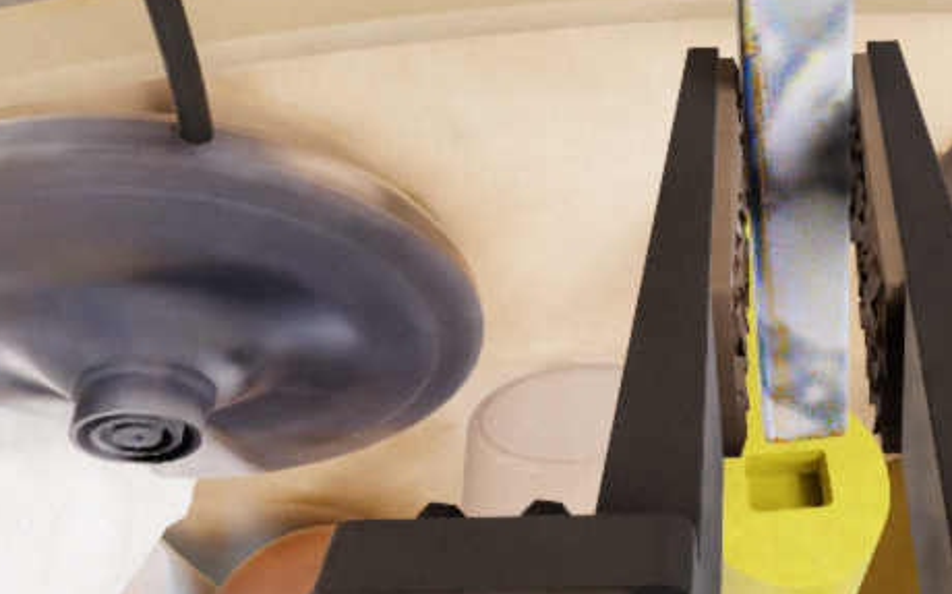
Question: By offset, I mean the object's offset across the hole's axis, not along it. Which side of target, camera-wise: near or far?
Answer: Near.
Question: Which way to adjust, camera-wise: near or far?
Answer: Far.
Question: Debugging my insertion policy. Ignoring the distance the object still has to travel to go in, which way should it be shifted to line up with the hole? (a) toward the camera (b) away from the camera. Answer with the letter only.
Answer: b
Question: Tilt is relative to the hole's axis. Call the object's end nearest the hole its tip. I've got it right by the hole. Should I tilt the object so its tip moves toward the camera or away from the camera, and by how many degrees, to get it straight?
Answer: Tip away from the camera, 6°
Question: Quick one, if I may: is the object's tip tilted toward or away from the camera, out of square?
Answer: Toward
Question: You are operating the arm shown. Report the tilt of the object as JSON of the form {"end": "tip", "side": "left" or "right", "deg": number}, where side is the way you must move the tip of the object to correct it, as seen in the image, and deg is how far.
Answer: {"end": "tip", "side": "left", "deg": 8}
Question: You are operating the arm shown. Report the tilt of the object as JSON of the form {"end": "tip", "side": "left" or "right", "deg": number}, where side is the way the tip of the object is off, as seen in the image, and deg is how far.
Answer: {"end": "tip", "side": "right", "deg": 8}
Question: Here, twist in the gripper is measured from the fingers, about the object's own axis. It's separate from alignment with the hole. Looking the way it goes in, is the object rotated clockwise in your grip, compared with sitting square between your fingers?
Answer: No
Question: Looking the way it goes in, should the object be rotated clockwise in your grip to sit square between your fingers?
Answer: Yes
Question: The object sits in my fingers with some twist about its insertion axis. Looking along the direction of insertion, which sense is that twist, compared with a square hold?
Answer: Counterclockwise
